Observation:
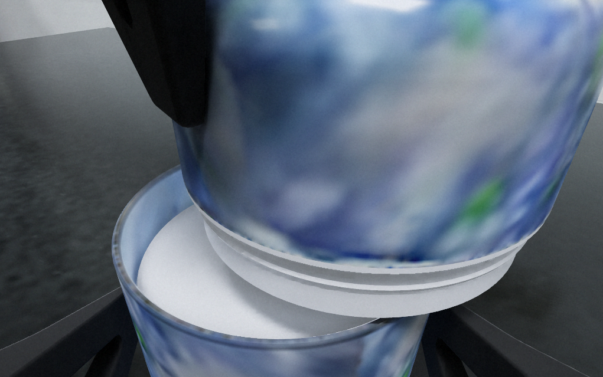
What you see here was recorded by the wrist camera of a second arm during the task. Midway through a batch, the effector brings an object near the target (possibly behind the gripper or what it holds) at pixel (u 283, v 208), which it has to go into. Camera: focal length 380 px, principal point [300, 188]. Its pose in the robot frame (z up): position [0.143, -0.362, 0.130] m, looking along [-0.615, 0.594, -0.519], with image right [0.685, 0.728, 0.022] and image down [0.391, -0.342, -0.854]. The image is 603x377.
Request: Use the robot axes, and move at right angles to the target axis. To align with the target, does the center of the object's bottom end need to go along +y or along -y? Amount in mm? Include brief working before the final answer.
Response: Move right ≈ -19.6 mm, along [0.74, 0.68, 0.00]
Move to the far side ≈ -2.7 mm, along [-0.68, 0.74, 0.00]
y: -19.6 × 0.68 + -2.7 × 0.74 = -15.3 mm
So: -y, 15.3 mm

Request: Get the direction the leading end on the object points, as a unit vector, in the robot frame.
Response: [0.01, 0.02, -1.00]

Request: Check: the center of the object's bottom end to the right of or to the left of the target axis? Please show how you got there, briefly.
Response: Leading end at [354, 200], target at [283, 208]
Gap along the axis ≈ 2.5 mm
Pushed straight in, it lands at [353, 207]
Its miss has a component of 69.7 px right
Scale that way ≈ 3.57 px/mm
Offset = 69.7 / 3.57 = 19.5 mm
So: right

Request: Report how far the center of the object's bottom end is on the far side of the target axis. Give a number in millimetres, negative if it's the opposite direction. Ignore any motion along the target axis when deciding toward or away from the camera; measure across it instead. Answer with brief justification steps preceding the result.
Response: Leading end at [354, 200], target at [283, 208]
Gap along the axis ≈ 2.5 mm
Pushed straight in, it lands at [353, 207]
Its miss has a component of 5.3 px to the far side
Scale that way ≈ 2.0 px/mm
Offset = 5.3 / 2.0 = 2.6 mm
So: 2.6

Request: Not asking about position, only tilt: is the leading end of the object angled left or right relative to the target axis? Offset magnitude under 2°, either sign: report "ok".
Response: ok

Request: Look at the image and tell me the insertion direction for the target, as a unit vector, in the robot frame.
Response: [0.00, 0.00, -1.00]

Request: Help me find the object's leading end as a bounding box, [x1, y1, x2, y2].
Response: [205, 140, 517, 319]

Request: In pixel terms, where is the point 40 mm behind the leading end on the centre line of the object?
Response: [367, 51]

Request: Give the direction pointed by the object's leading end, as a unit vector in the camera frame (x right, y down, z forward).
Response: [0.00, 0.85, 0.52]
